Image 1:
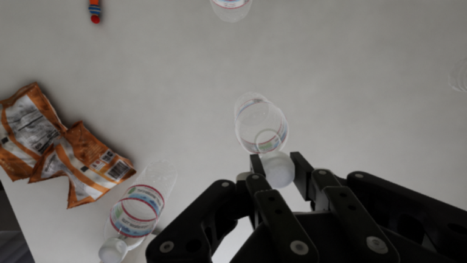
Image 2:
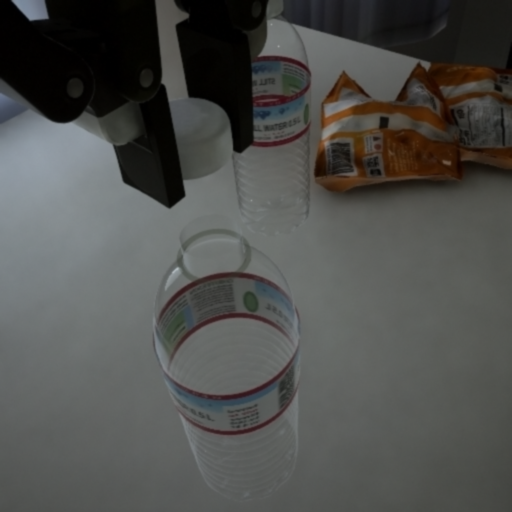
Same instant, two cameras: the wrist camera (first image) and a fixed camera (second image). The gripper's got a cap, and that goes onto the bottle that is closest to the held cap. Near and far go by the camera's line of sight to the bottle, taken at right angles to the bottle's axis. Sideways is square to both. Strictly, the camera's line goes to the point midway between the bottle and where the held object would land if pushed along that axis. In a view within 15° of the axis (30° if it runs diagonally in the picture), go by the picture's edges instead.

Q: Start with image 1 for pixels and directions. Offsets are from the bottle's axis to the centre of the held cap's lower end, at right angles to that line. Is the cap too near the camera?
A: No
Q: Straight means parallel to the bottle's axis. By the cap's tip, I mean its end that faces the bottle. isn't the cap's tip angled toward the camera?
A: no
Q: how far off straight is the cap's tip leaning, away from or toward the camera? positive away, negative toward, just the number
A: +2°
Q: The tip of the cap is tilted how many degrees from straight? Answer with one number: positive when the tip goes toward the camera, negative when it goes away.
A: -2°
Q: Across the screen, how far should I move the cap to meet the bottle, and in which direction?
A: 4.1 mm to the right
